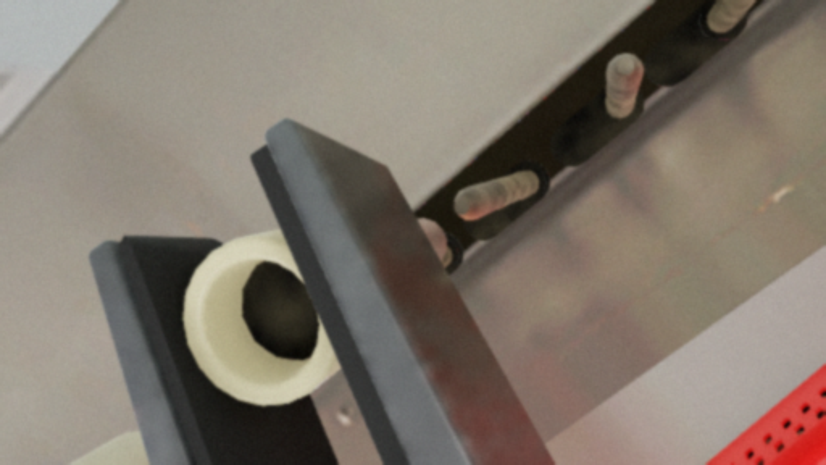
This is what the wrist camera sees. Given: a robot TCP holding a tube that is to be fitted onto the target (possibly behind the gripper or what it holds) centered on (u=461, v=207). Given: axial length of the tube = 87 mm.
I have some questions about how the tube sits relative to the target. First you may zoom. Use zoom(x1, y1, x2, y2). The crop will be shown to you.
zoom(340, 150, 510, 320)
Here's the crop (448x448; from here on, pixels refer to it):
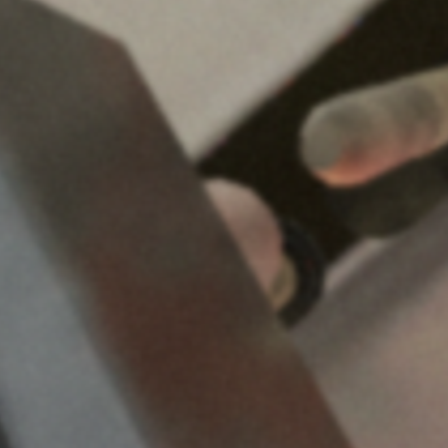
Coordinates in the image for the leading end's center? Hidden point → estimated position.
(216, 247)
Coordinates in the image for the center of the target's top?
(320, 150)
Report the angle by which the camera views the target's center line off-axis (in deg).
12
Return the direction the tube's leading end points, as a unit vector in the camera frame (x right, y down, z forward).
[0.25, -0.10, 0.96]
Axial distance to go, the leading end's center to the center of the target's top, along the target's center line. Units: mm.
Can't tell exactly from nearly end-on: roughly 0 to 17 mm. A side view would help.
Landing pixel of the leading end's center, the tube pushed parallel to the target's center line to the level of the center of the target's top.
(249, 230)
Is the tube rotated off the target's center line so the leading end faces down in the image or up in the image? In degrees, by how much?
Can't tell exactly from this view: somewhere between 15 degrees up and 23 degrees down. I'd look again from closer, or from another side.
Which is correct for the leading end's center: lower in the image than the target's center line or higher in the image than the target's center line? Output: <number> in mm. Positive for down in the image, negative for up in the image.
7.9
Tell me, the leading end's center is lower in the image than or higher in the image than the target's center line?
lower
